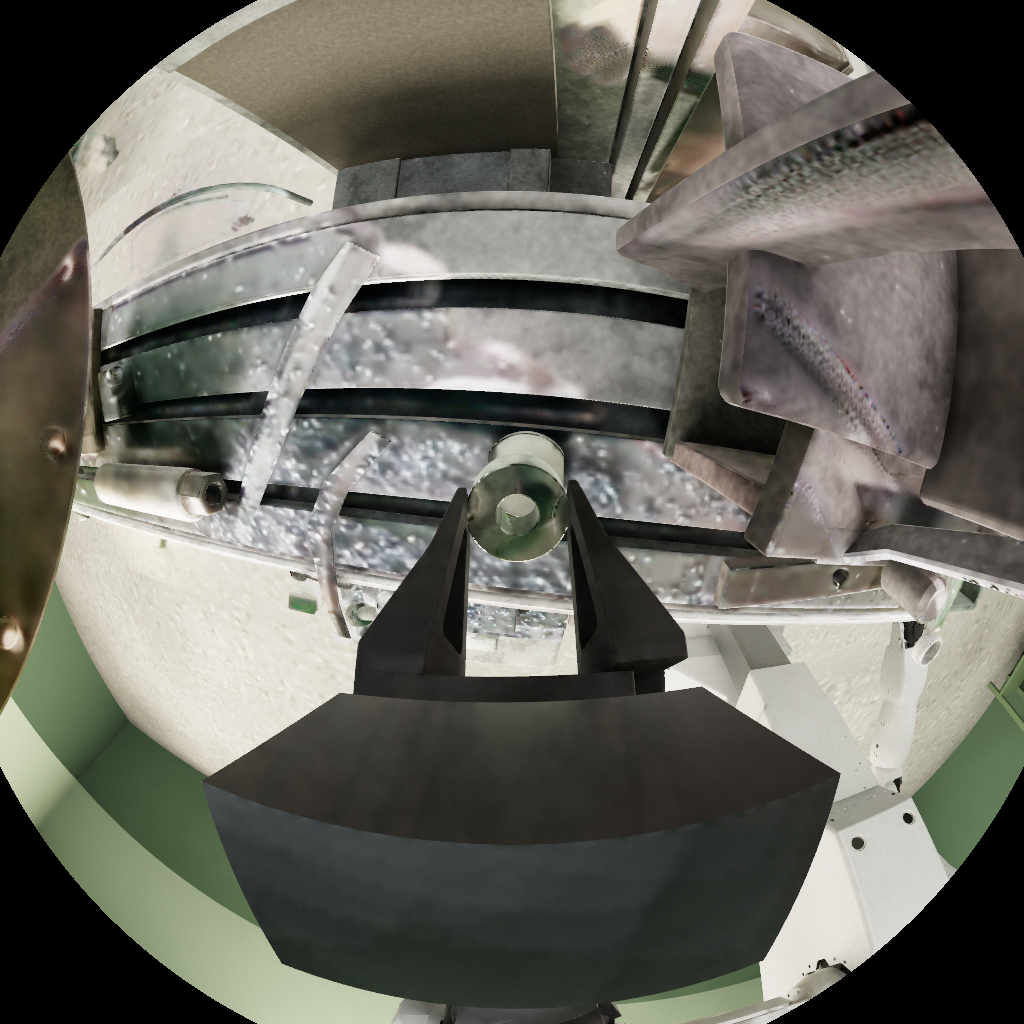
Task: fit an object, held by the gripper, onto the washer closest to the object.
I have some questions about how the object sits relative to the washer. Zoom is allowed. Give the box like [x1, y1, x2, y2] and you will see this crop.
[400, 350, 600, 550]
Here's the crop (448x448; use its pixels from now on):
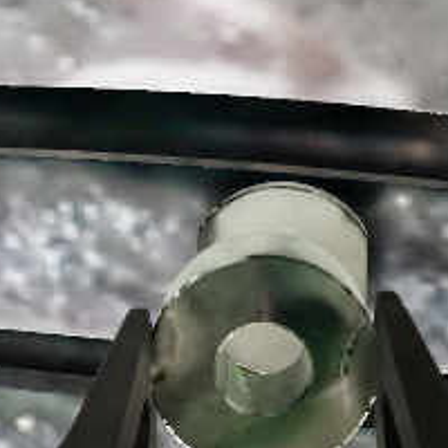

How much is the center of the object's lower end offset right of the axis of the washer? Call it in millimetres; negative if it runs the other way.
-0.4

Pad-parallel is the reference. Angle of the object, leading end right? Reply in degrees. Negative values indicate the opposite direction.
0

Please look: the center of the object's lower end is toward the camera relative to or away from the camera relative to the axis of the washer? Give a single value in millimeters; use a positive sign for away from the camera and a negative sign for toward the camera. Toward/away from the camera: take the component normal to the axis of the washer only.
-0.3

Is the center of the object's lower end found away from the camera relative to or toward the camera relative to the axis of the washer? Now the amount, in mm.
Toward, 0.3 mm

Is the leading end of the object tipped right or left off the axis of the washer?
Left

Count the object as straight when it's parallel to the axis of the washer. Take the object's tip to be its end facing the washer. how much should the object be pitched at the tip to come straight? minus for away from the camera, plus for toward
+3°

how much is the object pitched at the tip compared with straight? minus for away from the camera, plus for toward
-3°

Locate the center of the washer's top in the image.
(281, 284)

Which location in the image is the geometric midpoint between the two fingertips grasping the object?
(262, 318)

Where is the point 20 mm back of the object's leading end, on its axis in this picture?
(263, 369)

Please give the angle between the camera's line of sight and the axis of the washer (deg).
17°

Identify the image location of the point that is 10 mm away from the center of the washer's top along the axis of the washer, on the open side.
(277, 296)

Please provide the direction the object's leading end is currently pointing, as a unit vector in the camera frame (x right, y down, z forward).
[0.02, -0.33, 0.94]

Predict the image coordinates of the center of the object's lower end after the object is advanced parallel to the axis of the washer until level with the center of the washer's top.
(280, 282)

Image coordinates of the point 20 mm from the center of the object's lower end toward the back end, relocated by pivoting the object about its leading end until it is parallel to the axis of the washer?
(251, 372)
